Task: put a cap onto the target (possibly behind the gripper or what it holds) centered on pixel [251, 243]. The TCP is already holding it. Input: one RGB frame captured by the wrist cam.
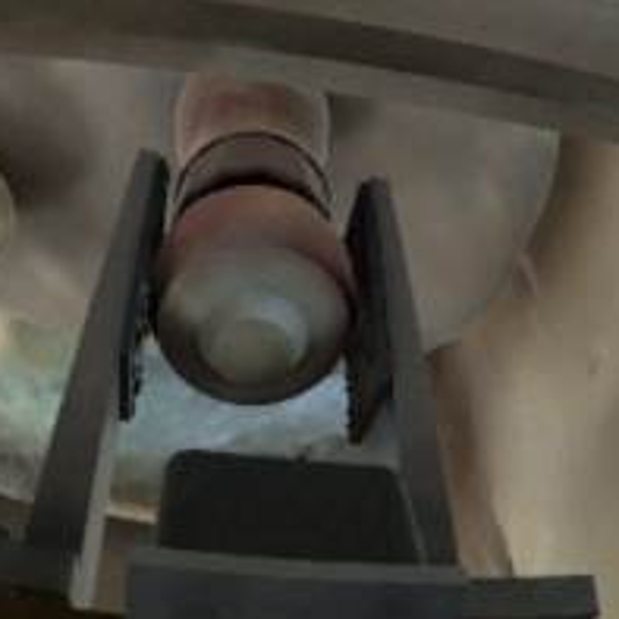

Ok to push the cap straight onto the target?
No. Move the cap 5.2 mm to the near side. Then slide it straight on.
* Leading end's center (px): [252, 270]
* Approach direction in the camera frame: [0.02, -0.44, 0.90]
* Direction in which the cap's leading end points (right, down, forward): [0.01, -0.46, 0.89]
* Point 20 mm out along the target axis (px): [251, 289]
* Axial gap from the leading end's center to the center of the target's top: 2.3 mm
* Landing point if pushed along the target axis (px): [252, 265]
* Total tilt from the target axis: 1°
